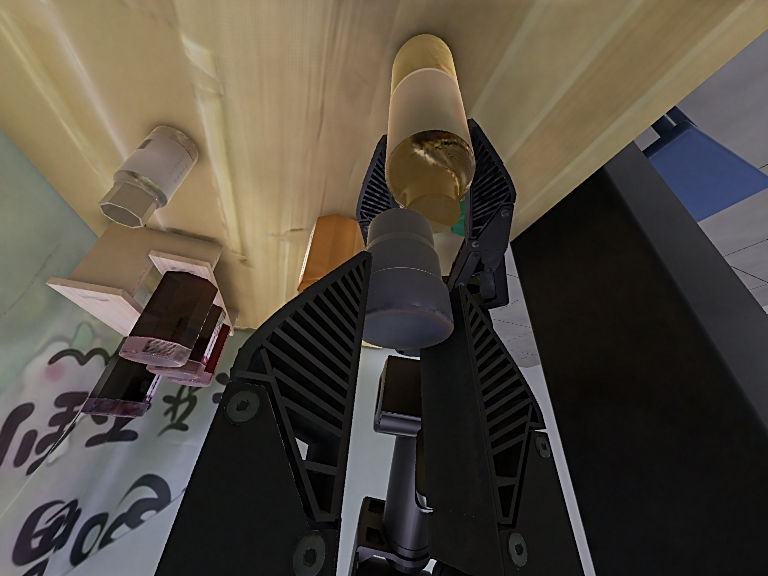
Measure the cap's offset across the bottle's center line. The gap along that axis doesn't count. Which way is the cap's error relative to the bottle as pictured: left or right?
Left
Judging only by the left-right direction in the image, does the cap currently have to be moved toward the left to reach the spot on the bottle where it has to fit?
No
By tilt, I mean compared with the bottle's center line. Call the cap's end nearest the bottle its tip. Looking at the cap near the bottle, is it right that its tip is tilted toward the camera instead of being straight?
No
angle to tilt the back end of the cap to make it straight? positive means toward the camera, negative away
-3°
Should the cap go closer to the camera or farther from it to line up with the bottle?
Farther
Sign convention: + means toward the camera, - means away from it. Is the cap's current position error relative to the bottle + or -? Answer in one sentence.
The error is +.
